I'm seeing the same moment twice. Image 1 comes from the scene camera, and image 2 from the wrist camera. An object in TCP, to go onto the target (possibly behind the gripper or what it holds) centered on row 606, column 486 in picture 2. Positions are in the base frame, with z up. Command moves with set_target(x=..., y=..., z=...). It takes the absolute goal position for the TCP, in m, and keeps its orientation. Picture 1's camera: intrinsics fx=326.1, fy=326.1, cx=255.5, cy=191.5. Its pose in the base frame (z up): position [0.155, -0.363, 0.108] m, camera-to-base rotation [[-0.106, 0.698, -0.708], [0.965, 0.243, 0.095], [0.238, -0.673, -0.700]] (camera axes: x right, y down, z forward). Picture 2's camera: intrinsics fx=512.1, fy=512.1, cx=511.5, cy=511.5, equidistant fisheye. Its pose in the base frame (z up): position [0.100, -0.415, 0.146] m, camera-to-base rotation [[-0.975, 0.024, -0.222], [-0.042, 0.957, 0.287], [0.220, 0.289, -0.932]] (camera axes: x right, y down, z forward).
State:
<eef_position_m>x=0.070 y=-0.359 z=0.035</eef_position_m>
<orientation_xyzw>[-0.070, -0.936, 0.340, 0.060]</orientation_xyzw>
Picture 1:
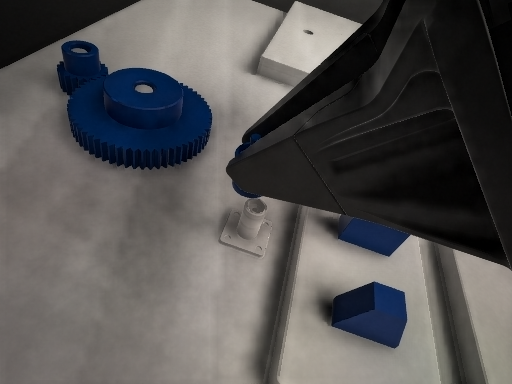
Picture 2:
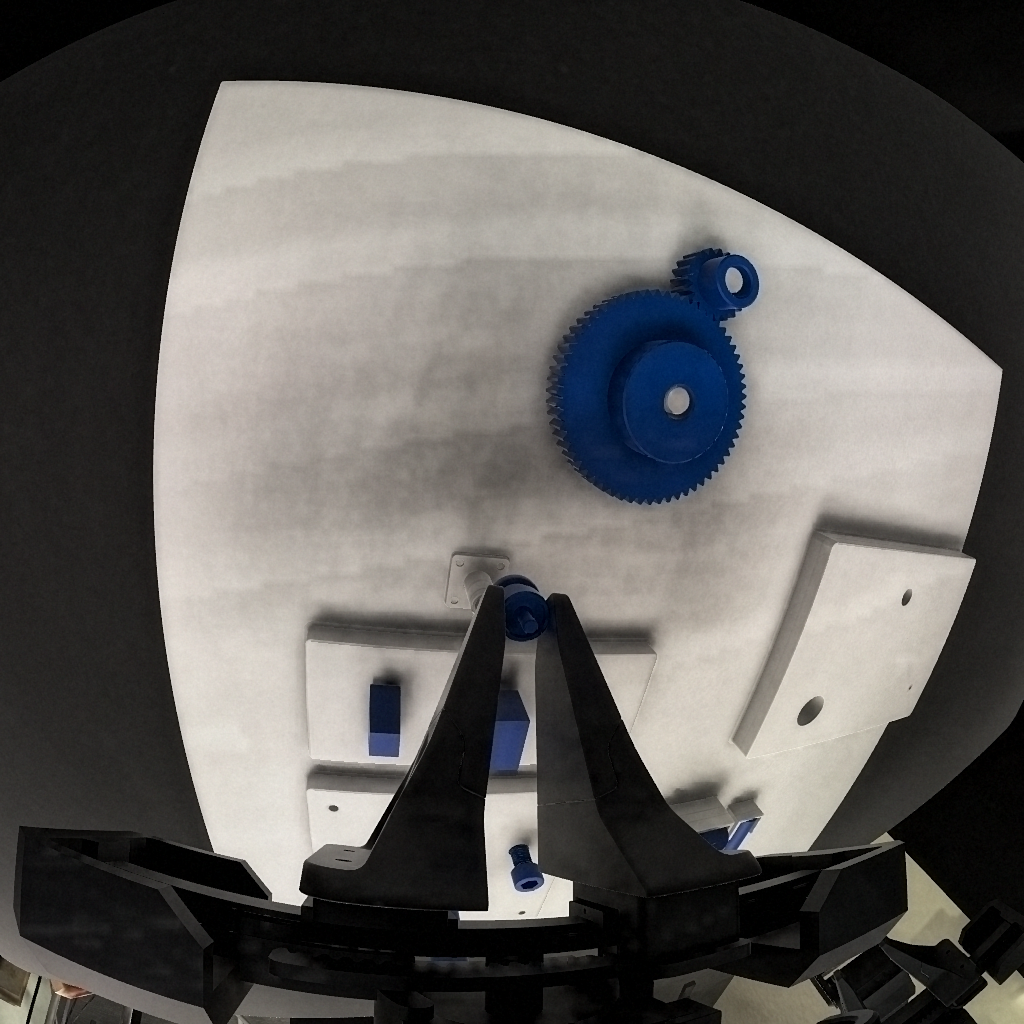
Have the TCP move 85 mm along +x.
set_target(x=0.155, y=-0.359, z=0.035)
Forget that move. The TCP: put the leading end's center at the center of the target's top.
set_target(x=0.077, y=-0.356, z=0.032)
